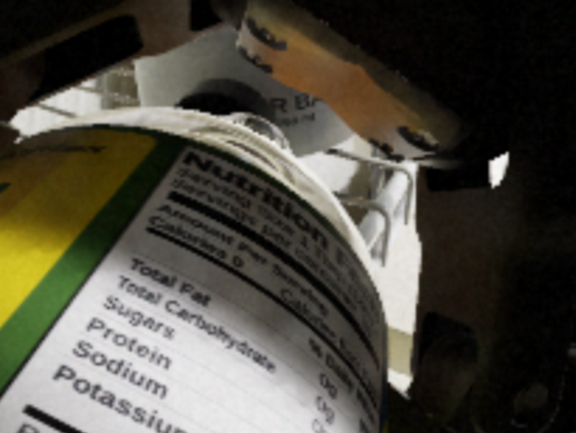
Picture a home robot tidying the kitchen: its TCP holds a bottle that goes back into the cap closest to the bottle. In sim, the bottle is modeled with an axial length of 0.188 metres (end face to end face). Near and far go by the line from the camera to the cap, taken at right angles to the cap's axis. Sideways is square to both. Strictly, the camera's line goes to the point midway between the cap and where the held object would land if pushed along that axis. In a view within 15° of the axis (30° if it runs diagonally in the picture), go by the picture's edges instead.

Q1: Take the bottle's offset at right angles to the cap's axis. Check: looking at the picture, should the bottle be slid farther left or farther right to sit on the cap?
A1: Farther left
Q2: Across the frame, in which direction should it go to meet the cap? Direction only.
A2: left
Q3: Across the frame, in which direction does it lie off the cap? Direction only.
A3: right
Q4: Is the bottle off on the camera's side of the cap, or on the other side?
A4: the camera's side
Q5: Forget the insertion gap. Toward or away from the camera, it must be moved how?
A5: Away from the camera
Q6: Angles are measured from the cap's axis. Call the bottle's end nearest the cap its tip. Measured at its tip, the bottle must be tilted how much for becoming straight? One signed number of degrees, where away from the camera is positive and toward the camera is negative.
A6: -7°
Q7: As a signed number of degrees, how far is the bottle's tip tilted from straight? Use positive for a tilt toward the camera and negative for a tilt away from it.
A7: -7°
